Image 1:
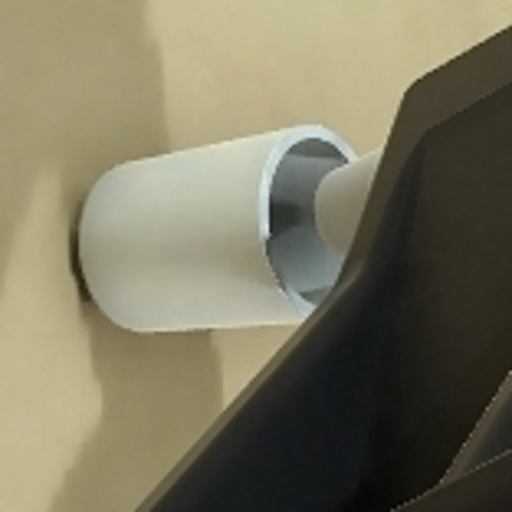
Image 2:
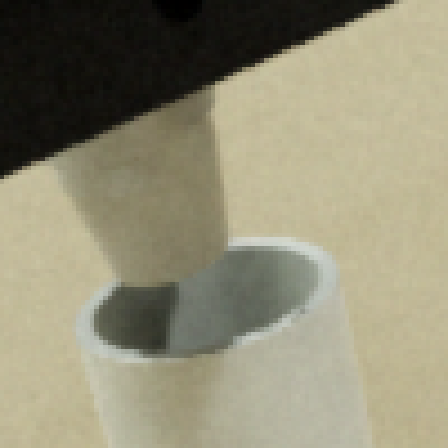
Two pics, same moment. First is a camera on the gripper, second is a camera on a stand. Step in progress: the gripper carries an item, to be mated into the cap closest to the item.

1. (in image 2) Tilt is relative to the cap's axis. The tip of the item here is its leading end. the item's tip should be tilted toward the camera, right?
yes
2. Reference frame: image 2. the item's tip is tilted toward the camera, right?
no
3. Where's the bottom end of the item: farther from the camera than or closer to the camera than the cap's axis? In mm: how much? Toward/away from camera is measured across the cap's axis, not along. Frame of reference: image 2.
1 mm closer
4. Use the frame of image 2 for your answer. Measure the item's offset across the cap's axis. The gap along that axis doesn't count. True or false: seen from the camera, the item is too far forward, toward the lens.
True
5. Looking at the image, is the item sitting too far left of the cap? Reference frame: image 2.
Yes
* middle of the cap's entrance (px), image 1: x=320, y=222
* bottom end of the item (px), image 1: x=339, y=215
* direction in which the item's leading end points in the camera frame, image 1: [-0.76, 0.21, 0.61]
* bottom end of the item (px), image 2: x=174, y=262
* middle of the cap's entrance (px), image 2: x=206, y=298
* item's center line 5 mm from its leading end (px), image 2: x=147, y=184
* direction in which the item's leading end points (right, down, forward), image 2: [0.28, 0.89, 0.37]
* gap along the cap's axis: 3 mm
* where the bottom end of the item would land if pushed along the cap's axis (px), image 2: x=186, y=311
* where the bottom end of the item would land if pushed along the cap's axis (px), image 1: x=307, y=219
